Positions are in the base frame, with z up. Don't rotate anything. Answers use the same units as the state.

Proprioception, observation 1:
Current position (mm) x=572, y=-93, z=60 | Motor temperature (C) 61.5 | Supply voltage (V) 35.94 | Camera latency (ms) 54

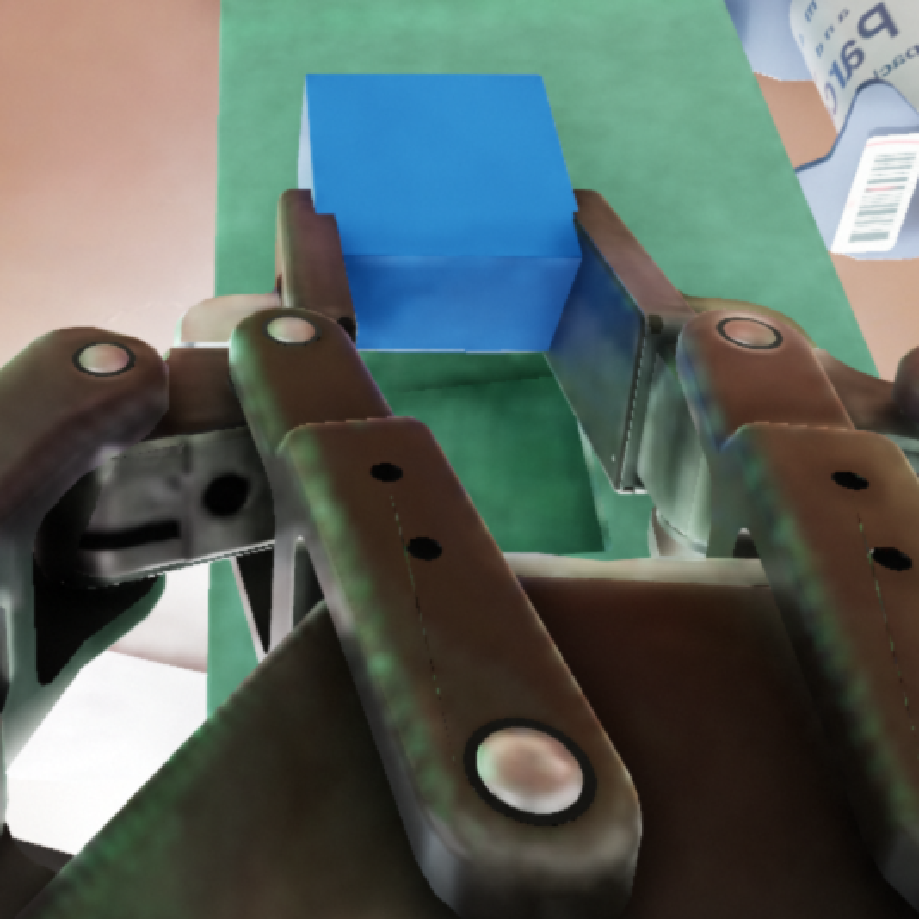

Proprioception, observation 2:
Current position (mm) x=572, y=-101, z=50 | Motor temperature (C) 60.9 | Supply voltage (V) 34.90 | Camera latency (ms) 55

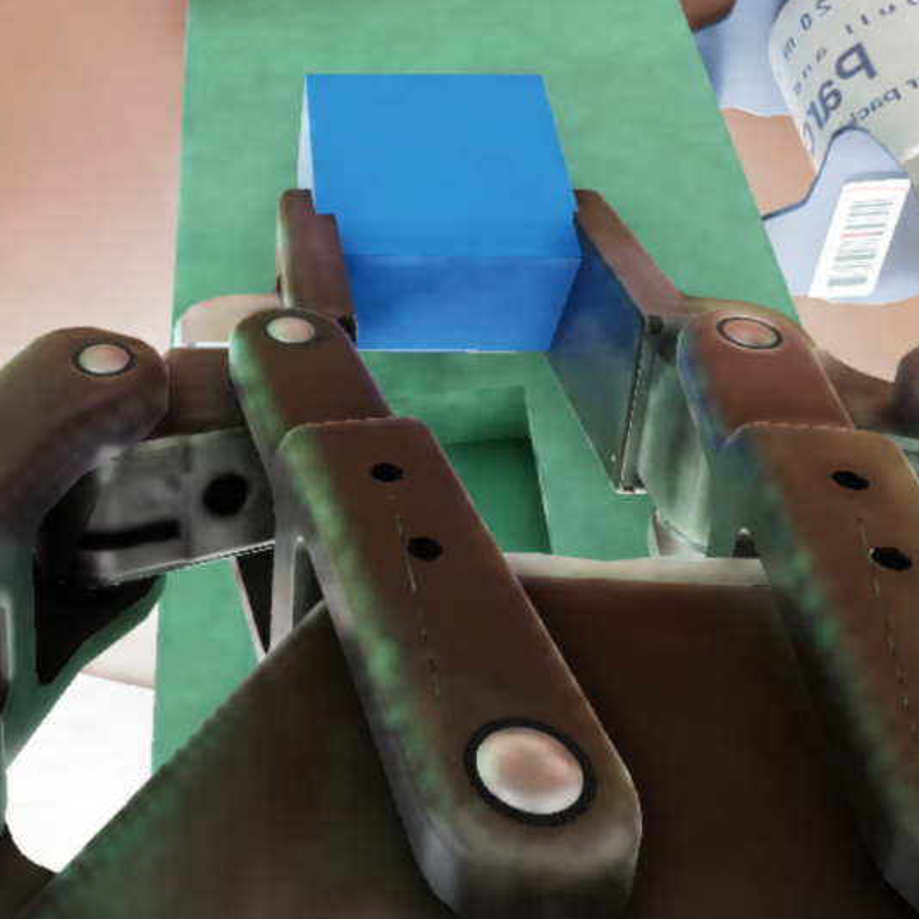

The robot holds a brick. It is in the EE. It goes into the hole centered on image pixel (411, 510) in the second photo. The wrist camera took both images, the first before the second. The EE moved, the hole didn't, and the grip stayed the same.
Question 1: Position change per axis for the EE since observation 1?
x=0, y=-8, z=-10
